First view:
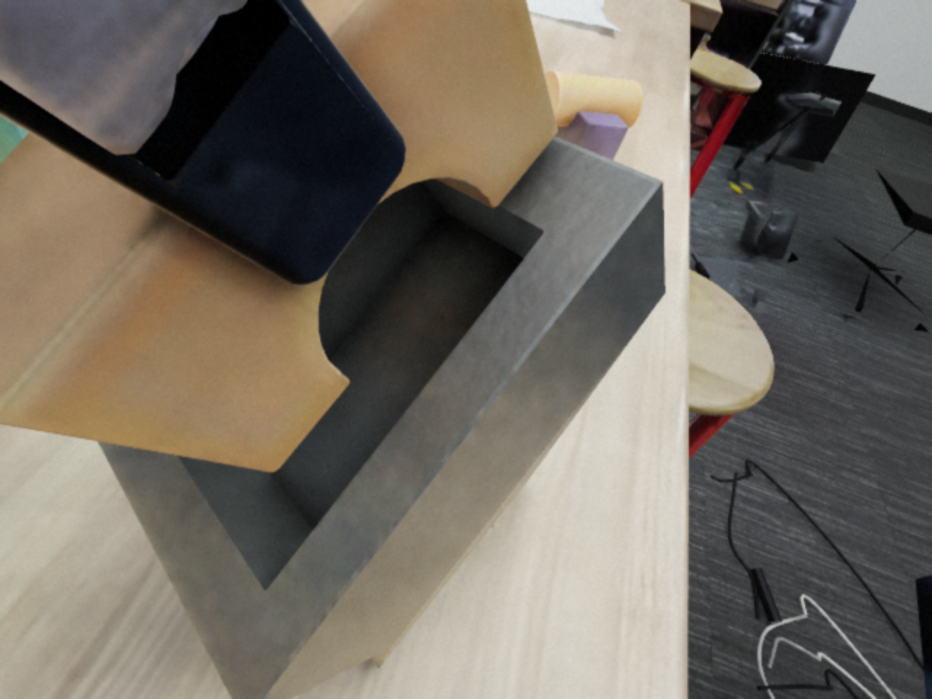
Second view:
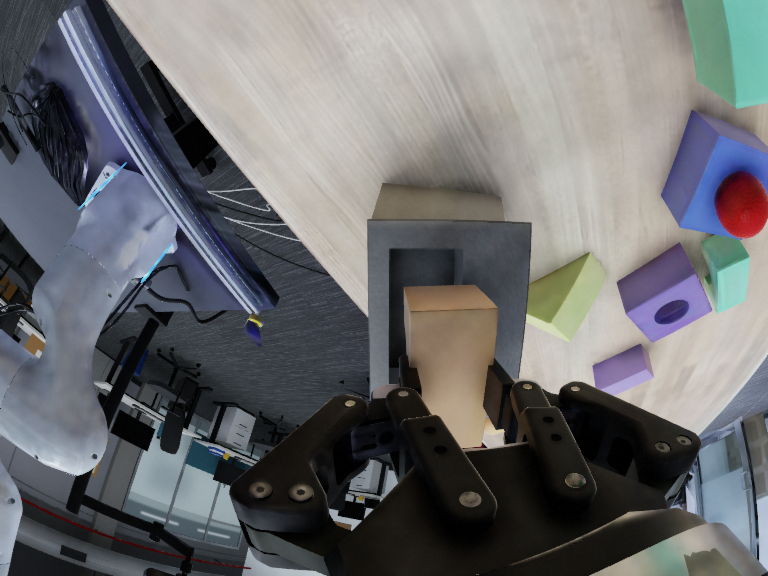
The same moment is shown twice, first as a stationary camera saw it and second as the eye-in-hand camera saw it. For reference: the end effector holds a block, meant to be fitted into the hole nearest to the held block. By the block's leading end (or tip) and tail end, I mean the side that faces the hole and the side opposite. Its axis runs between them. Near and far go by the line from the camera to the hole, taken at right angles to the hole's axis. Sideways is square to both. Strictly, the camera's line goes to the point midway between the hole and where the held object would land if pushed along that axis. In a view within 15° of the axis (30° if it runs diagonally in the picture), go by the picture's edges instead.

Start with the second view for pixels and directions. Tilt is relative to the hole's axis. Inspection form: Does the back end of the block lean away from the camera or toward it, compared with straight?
The back end leans 5° away from the camera.
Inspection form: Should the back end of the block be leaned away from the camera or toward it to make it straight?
The back end should be leaned 5° toward the camera.
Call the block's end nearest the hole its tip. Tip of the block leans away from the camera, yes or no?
No
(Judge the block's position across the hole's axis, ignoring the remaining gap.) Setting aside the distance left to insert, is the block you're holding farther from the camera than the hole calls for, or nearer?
Farther
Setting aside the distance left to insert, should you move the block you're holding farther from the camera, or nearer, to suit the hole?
Nearer
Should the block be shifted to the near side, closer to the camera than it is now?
Yes
